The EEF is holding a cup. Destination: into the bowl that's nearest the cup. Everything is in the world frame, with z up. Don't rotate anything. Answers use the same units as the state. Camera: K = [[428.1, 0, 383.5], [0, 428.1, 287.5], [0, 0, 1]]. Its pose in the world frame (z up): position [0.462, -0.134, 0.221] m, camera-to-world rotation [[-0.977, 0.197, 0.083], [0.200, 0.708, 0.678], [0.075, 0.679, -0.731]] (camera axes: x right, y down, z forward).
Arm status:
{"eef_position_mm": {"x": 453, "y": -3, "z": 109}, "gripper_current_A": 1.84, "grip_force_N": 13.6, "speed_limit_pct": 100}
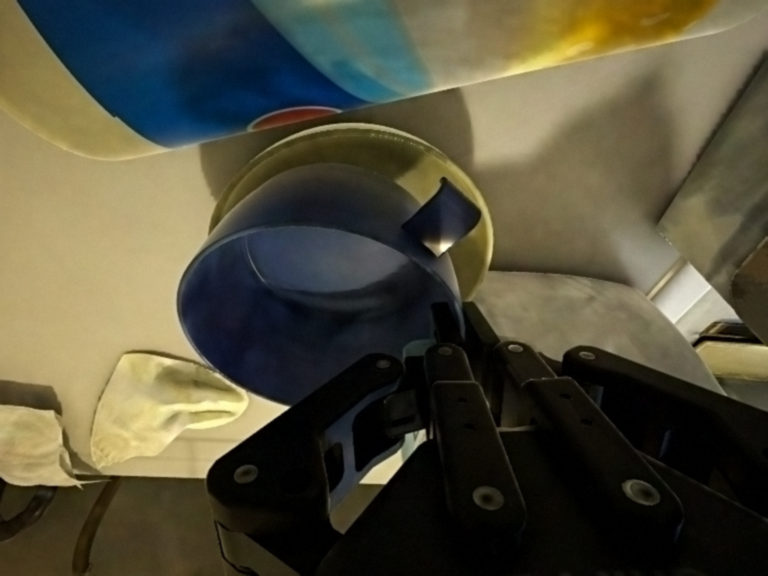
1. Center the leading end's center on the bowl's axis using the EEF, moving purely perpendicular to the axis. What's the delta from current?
{"x": -3, "y": 18, "z": 0}

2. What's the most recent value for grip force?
13.6 N

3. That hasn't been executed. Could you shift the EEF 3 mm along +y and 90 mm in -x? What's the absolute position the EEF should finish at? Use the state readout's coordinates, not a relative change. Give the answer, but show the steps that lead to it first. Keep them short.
Now at {"x": 453, "y": -3, "z": 109}
Move by {"x": -90, "y": 3, "z": 0}
x: 453 - 90 = 363
y: -3 + 3 = 0
z: 109 + 0 = 109
=> {"x": 363, "y": 0, "z": 109}
